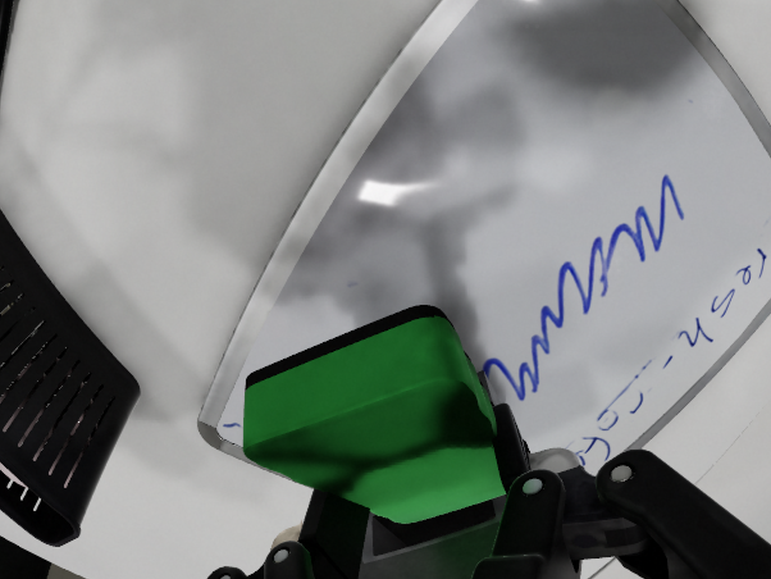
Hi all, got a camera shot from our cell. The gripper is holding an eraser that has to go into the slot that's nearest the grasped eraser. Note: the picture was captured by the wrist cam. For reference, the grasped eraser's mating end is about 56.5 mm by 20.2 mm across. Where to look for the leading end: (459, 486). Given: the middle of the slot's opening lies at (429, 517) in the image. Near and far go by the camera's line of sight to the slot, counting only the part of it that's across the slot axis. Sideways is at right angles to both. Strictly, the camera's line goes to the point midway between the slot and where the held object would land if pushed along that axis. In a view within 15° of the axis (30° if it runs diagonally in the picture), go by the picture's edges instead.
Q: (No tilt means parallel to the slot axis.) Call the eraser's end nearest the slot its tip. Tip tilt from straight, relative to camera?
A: 20° away from the camera.
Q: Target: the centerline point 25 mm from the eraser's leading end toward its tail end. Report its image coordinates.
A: (440, 471)
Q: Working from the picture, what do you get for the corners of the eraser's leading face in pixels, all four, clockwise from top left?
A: (401, 481), (508, 445), (522, 489), (410, 524)
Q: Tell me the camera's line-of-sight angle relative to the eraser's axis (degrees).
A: 20
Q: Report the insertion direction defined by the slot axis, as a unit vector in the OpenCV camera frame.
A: [0.41, 0.75, 0.52]
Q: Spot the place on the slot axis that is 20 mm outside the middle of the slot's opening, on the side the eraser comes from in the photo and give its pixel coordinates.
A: (407, 495)
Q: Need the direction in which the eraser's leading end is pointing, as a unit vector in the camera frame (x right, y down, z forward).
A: [0.28, 0.54, 0.80]
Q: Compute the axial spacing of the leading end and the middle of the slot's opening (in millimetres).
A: 9.9
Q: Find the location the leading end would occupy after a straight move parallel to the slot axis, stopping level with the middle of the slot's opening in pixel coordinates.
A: (468, 497)
